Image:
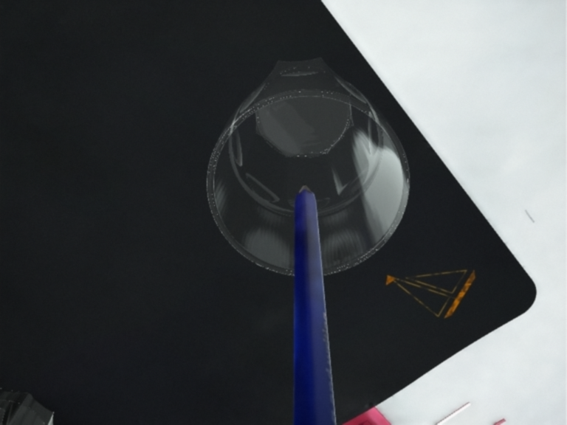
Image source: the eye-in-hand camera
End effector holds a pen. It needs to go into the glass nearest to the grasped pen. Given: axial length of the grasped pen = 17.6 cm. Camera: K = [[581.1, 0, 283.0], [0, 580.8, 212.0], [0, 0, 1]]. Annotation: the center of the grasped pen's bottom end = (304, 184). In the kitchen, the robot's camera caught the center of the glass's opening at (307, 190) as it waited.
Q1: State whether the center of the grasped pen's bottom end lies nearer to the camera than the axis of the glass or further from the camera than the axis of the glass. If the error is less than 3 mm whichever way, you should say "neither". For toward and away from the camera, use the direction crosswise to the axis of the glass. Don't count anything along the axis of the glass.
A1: Nearer
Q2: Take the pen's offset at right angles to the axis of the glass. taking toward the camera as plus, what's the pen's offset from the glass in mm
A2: +5 mm
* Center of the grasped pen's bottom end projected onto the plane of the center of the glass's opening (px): (304, 178)
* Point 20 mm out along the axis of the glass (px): (309, 212)
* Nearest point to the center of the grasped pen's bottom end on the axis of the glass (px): (308, 196)
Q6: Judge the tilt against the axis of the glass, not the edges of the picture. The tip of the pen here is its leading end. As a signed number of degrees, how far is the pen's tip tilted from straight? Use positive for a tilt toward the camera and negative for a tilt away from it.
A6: -3°
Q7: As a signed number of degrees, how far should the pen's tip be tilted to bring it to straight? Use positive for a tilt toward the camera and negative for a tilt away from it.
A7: +3°
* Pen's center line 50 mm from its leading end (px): (307, 240)
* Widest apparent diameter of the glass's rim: 191 px
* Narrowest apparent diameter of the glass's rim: 175 px
